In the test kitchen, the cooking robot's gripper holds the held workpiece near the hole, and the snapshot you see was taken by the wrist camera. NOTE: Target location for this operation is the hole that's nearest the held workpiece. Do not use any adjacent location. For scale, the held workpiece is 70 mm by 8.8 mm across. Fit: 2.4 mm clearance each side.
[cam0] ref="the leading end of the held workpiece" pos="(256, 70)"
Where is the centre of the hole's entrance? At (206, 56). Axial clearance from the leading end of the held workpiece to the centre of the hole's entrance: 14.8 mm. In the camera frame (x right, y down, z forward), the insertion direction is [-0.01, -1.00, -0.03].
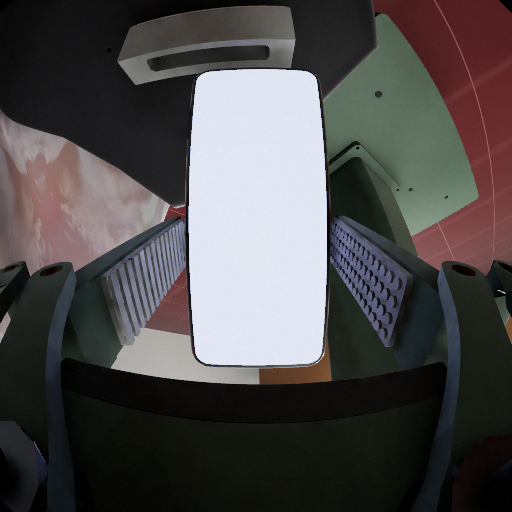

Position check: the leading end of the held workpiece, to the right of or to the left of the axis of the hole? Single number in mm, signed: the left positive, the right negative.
-29.2

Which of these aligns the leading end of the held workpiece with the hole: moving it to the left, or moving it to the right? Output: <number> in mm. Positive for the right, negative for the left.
-29.2

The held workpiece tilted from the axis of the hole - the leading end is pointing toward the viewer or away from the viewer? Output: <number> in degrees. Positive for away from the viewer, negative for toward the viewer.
-3

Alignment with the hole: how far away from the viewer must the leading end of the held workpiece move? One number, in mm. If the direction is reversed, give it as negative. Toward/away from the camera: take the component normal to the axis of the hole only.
+3.7

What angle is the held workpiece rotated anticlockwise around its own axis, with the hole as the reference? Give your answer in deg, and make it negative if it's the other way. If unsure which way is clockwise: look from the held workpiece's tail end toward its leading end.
0
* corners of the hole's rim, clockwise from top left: (144, 59), (269, 45), (269, 60), (152, 72)
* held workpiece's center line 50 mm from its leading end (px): (257, 146)
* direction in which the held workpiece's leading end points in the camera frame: [-0.01, -1.00, -0.07]
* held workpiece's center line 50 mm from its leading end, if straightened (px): (257, 144)
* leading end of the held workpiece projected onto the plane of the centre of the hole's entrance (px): (256, 53)
